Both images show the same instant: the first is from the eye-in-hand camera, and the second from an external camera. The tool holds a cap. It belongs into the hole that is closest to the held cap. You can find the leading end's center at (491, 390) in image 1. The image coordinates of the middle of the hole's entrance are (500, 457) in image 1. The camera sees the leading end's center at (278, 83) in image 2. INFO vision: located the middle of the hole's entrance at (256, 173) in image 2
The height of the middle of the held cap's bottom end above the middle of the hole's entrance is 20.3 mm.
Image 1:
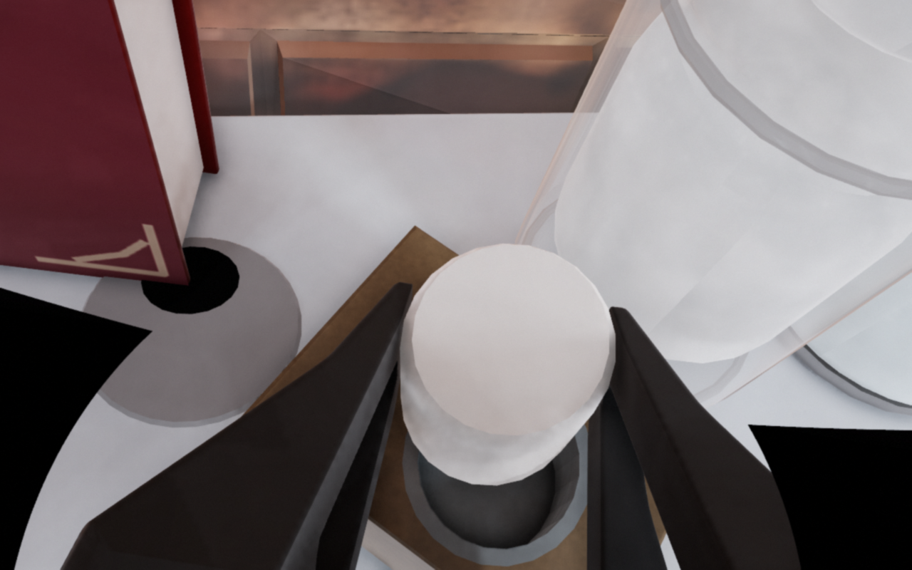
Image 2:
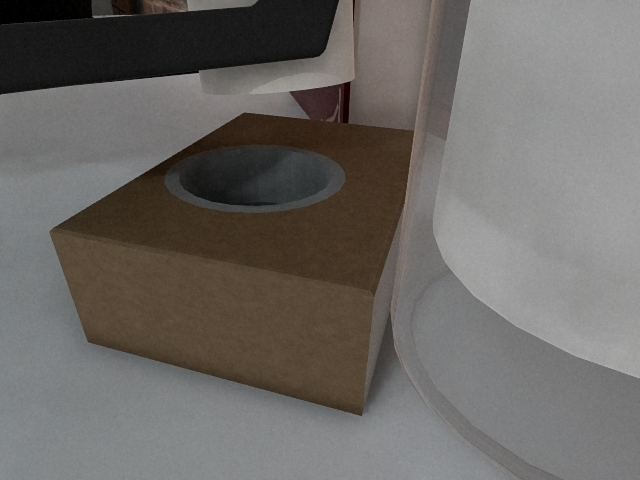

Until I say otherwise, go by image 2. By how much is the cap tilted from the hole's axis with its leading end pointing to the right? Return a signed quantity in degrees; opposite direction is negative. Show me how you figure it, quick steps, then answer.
Leading end at (278, 83)
10 mm back along its center line: (273, 39)
If it were straight, that would be at (277, 39)
The difference has a component of 3.5 px to the left
At about 4.22 px/mm, that's 3.5 / 4.22 = 0.8 mm
Its upper end leans asin(0.8 / 10) = 5° that way, so its leading end points to the right
So: 5

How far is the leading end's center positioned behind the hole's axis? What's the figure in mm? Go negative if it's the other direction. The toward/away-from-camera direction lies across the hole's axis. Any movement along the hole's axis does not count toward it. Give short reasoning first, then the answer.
Image 2: leading end at (278, 83), hole at (256, 173)
Image 1: leading end at (491, 390), hole at (500, 457)
Let g be the gap along the axis, d the offset away from image 2's camera, and s the offset to the right in image 2
s ≈ 6.5 mm
In image 2 it looks 21.7 mm out along the axis: 0.92 g + 0.39 d - 0.01 s = 21.7
In image 1 it looks -10.2 mm across the axis (right is positive): -0.84 d - 0.54 s = -10.2
Solving: g = 20.3 mm, d = 8.0 mm
So: 8.0

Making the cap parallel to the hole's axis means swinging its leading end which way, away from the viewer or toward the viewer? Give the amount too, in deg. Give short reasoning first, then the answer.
If it were straight, the cap would be seen about 78° from end-on
It's seen about 84° from end-on
Its upper end leans 84 - 78 = 6° away from the viewer, so its leading end points toward the viewer
So: Away, 6 degrees
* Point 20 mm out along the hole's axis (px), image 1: (525, 430)
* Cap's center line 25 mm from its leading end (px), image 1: (507, 345)
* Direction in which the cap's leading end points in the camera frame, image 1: [-0.06, 0.44, 0.90]
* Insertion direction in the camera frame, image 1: [-0.19, 0.48, 0.85]
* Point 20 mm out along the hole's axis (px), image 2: (251, 93)
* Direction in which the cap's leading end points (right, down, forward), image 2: [0.08, 0.90, 0.43]
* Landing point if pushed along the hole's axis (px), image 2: (280, 161)
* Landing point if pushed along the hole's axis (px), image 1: (470, 421)
